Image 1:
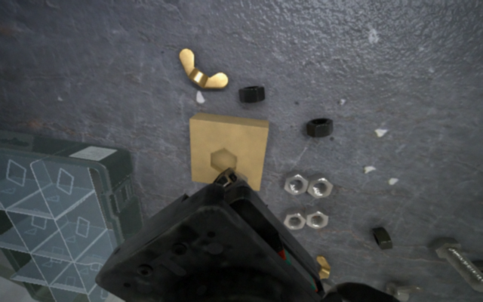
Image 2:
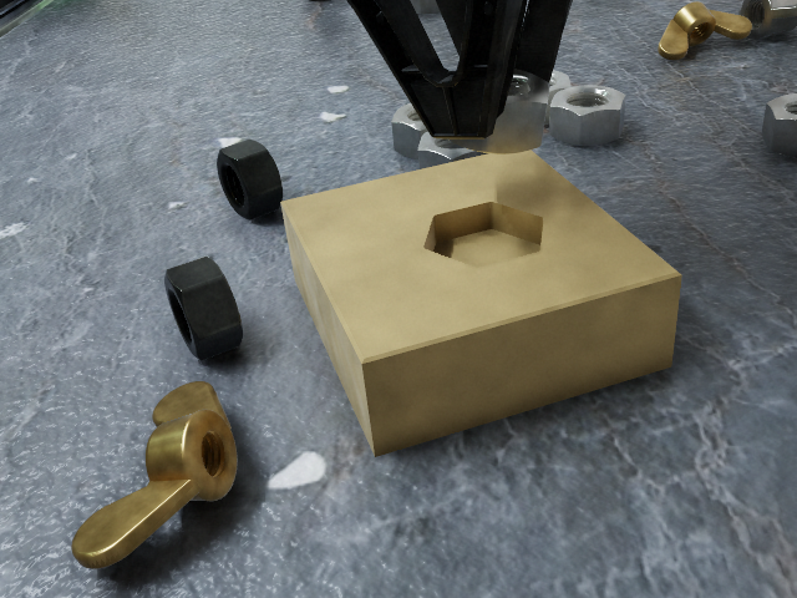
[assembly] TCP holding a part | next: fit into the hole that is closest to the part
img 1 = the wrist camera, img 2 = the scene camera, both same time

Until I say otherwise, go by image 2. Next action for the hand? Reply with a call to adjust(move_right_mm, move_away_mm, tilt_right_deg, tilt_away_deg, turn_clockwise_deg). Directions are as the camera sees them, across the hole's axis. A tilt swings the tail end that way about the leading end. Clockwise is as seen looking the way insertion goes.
adjust(-2.6, -18.1, -8, -1, 0)
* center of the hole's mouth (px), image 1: (223, 161)
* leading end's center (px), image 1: (235, 180)
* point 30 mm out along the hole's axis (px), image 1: (215, 177)
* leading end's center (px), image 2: (492, 134)
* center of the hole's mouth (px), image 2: (484, 232)
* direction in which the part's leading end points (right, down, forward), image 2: [-0.05, 0.83, 0.55]
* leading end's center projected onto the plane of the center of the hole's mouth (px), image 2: (494, 196)
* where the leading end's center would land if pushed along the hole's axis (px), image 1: (238, 171)
